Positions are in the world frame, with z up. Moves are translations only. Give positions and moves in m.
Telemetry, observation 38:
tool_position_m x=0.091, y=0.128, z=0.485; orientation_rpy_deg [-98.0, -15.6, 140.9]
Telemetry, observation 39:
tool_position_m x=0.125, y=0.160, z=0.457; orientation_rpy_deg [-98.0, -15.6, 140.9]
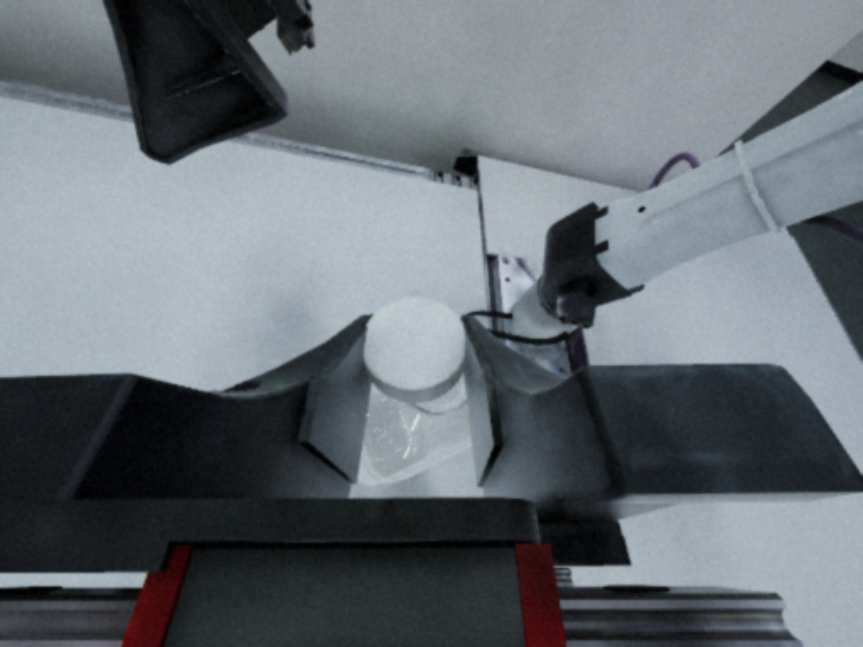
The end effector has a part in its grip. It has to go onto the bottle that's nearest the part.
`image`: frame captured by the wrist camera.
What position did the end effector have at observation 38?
x=0.091, y=0.128, z=0.485
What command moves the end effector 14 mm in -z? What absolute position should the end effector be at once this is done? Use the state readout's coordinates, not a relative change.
x=0.125, y=0.160, z=0.443
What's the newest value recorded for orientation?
[-98.0, -15.6, 140.9]
